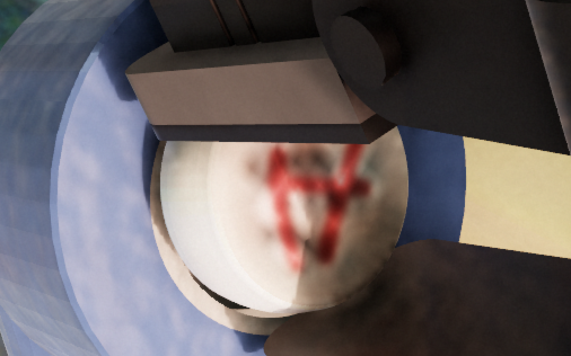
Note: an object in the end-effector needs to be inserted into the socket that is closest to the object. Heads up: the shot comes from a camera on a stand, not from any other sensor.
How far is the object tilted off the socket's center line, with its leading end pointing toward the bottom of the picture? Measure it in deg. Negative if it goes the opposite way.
+4.6
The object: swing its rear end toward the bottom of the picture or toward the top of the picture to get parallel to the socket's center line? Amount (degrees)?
Down, 4.6 degrees
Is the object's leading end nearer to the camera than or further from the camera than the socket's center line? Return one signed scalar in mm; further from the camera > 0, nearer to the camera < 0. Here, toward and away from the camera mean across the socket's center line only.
-5
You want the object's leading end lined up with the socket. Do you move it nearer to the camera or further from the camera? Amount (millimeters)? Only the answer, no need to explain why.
Further, 5 mm
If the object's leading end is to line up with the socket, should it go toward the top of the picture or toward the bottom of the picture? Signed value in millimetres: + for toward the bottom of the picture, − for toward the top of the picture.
0
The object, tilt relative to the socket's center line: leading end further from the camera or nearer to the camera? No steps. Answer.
Nearer
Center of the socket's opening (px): (279, 193)
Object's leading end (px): (257, 185)
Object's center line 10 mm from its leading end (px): (319, 185)
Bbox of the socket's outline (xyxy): [167, 67, 382, 317]
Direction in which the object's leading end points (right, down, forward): [-0.60, -0.04, 0.80]
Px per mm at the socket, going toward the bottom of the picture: 9.6
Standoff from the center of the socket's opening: 3 mm
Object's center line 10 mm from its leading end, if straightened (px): (311, 192)
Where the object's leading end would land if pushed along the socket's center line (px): (241, 183)
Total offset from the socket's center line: 5 mm
